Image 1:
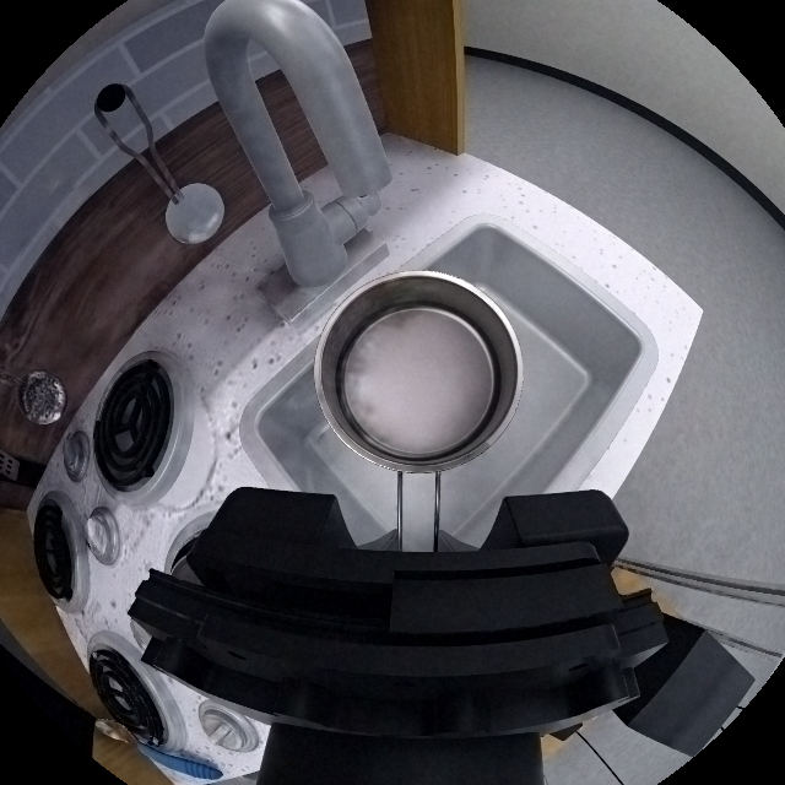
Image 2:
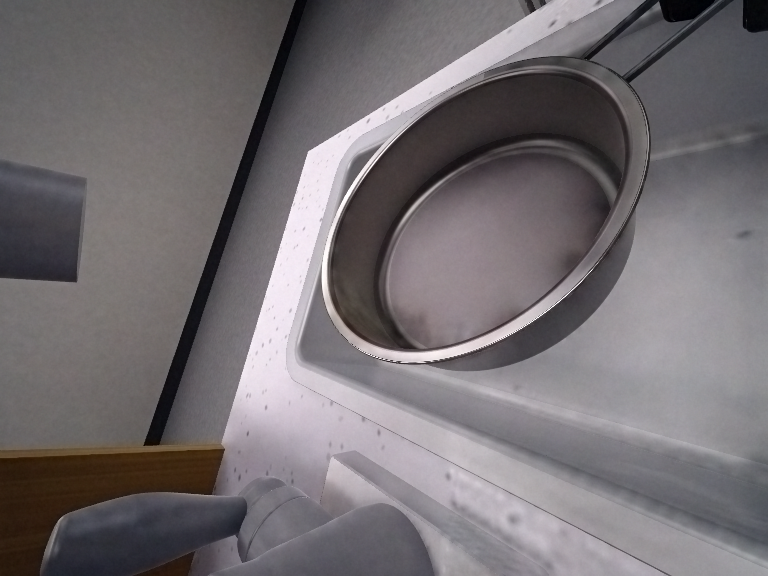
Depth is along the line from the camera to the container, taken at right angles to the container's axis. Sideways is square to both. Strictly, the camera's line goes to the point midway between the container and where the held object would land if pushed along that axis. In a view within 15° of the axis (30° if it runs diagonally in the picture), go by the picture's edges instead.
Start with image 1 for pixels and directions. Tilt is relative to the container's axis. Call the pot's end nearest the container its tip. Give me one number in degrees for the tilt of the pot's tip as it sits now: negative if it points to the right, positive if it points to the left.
+4°

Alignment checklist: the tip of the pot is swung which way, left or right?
left

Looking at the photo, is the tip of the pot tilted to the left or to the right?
To the left.

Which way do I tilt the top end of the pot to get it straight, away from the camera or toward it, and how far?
Away from the camera, 7 degrees

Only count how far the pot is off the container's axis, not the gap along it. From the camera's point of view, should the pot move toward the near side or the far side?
Toward the far side.

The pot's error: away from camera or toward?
Toward the camera.

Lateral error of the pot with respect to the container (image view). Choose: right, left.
Left
